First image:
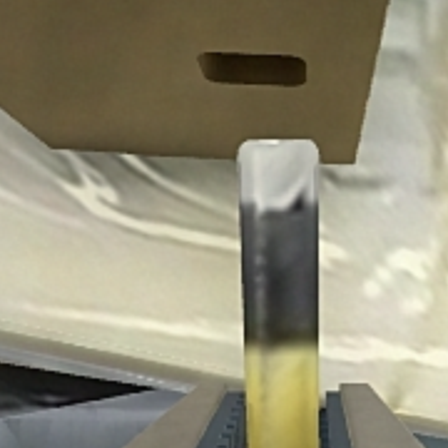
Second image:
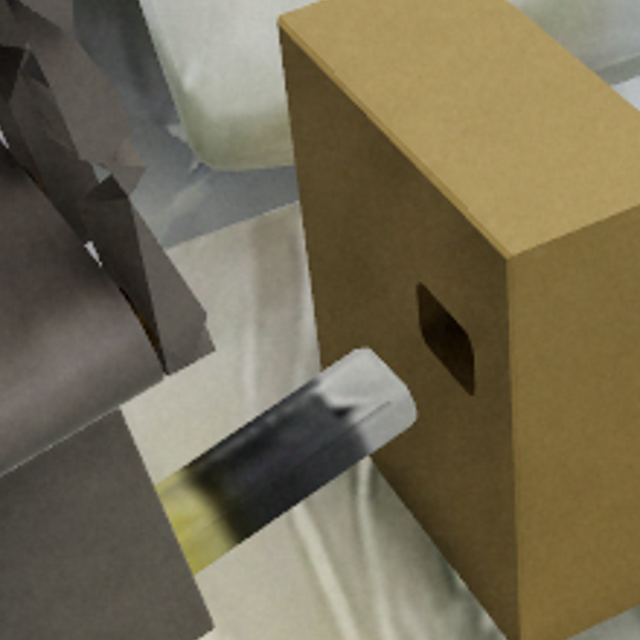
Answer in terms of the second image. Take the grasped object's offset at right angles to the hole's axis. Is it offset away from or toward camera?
Toward
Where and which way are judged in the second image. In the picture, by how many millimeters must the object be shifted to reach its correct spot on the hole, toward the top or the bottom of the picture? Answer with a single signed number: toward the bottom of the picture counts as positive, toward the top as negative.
-2.0 mm
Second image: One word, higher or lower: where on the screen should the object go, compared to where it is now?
higher
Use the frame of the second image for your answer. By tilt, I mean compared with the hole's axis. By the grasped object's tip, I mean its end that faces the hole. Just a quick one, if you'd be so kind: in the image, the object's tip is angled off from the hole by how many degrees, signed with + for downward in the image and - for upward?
-12°
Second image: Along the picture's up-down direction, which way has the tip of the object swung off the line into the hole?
Upward
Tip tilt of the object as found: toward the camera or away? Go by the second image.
As found, the tip is tilted 7° toward the camera.
